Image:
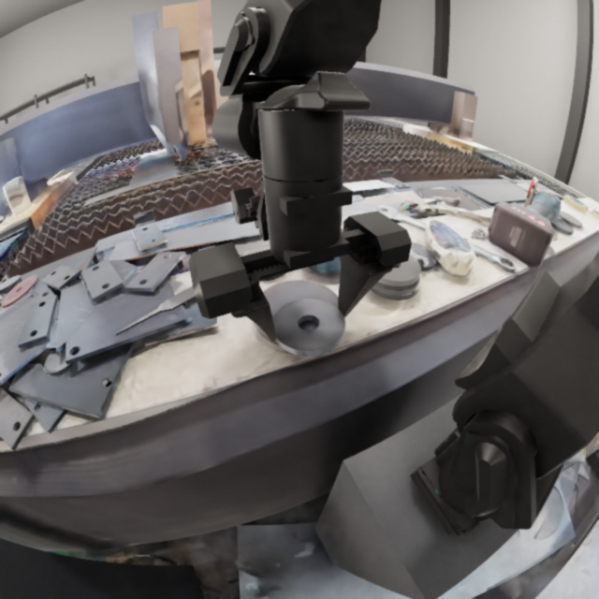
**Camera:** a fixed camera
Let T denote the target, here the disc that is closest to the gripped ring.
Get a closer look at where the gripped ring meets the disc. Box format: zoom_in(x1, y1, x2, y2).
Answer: zoom_in(220, 250, 440, 470)
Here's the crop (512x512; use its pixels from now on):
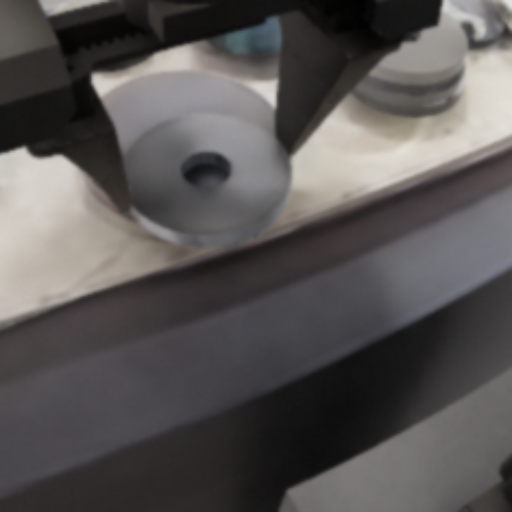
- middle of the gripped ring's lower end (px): [206, 181]
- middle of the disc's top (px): [180, 134]
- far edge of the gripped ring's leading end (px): [204, 125]
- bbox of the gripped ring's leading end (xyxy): [122, 125, 290, 247]
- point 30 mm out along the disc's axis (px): [179, 84]
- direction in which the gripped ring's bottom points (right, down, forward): [0.03, 0.76, 0.65]
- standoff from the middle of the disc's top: 1.7 mm
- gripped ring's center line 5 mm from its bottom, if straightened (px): [206, 173]
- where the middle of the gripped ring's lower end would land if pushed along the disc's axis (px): [206, 183]
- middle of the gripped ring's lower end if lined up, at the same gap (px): [180, 131]

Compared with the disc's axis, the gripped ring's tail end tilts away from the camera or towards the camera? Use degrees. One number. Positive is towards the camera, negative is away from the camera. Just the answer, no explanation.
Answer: -1

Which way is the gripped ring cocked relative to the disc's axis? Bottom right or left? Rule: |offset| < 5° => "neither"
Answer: neither

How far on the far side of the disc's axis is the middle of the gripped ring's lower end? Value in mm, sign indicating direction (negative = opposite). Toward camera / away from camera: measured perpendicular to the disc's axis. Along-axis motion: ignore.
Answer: -32.5

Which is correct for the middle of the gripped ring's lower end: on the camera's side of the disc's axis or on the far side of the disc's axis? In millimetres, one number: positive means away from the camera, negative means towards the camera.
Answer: -32.5
